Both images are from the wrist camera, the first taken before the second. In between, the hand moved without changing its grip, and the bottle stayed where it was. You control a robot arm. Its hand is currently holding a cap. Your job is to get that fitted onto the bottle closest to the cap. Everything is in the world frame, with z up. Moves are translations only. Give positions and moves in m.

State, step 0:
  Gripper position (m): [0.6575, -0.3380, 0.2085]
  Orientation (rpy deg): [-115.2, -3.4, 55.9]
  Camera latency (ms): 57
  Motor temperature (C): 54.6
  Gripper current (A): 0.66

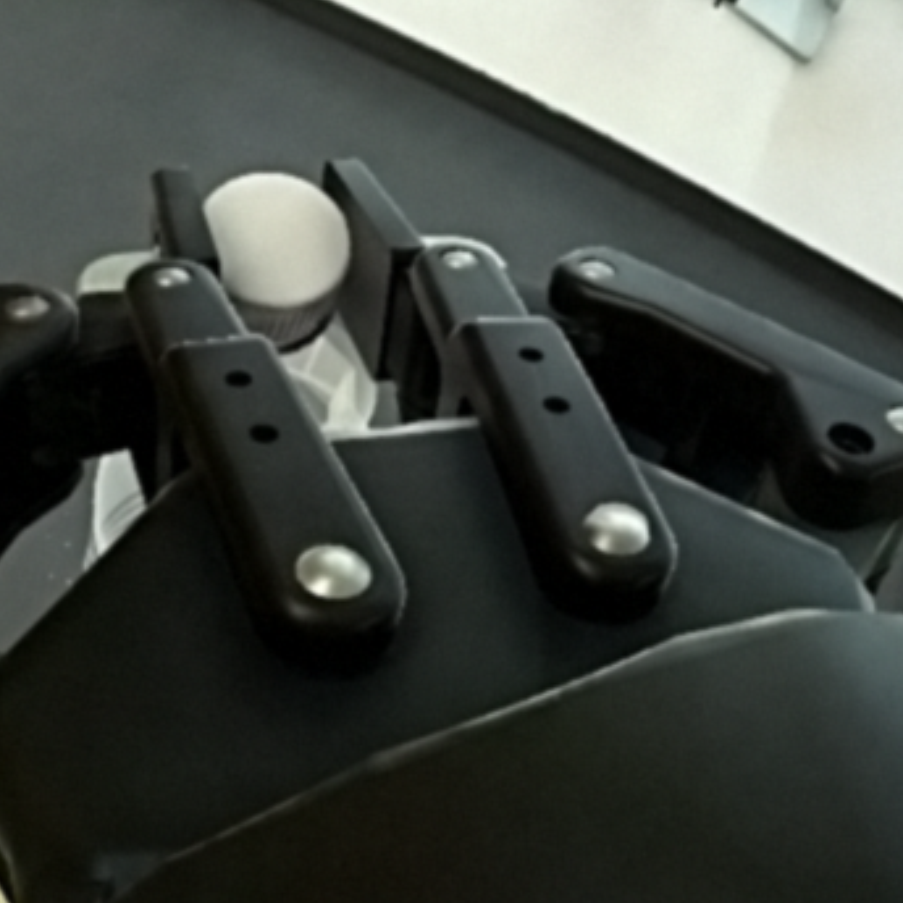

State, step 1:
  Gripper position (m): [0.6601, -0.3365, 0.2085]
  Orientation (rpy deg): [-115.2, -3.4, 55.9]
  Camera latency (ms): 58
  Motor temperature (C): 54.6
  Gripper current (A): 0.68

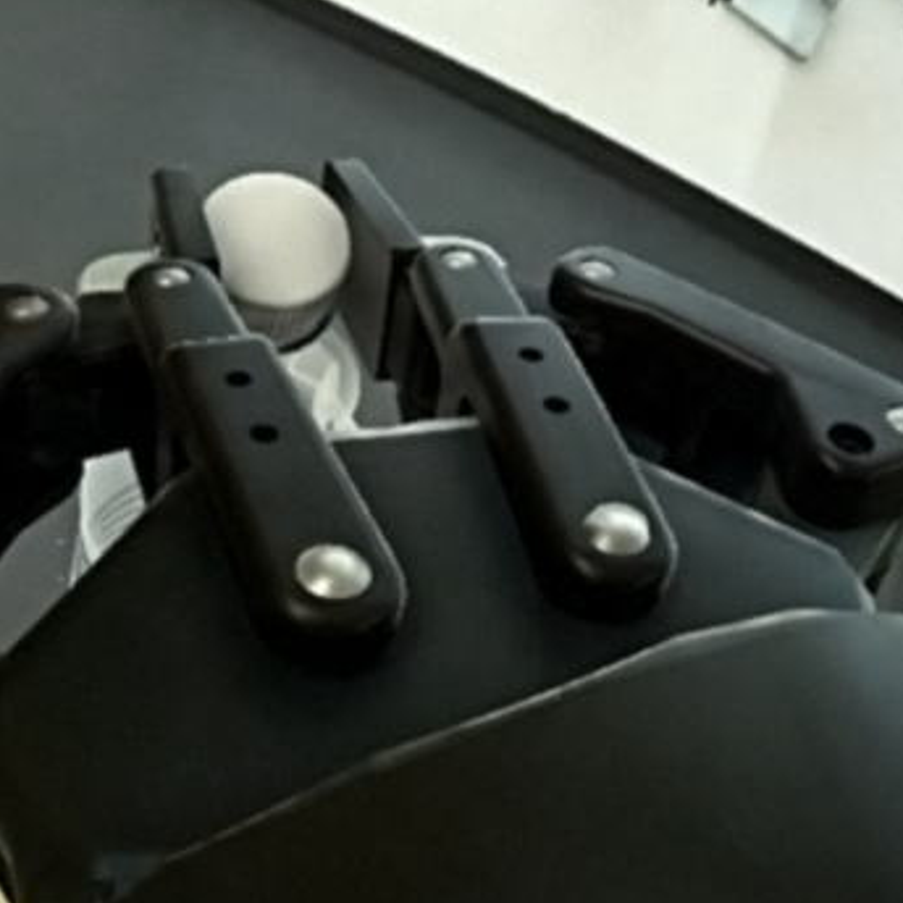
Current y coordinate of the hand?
-0.3365
